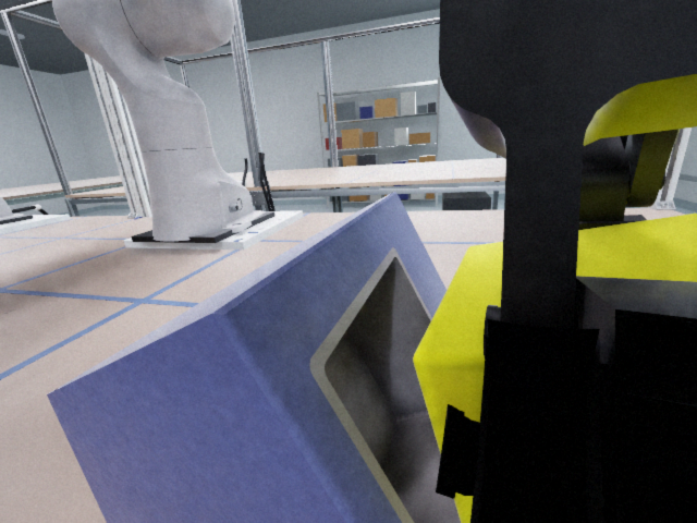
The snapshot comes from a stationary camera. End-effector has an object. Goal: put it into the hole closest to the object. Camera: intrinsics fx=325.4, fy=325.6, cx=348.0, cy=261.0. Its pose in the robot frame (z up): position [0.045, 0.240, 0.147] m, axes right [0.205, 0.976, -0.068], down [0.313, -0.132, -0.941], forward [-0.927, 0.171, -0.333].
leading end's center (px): (471, 385)
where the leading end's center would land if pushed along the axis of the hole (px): (426, 395)
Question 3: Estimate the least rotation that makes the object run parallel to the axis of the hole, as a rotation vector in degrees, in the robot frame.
[9, -10, 8]
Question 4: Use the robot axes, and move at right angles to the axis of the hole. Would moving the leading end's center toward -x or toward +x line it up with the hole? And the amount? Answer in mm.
0.3 mm -x
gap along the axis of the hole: 10.8 mm
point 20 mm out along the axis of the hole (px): (513, 374)
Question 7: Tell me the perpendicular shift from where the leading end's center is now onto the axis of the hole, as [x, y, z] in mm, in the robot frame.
[-0.3, -0.1, 0.4]
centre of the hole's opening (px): (426, 393)
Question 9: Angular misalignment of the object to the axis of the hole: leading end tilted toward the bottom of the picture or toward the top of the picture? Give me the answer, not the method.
up
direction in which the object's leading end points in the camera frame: [-0.83, 0.13, 0.54]
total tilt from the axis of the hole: 15 degrees
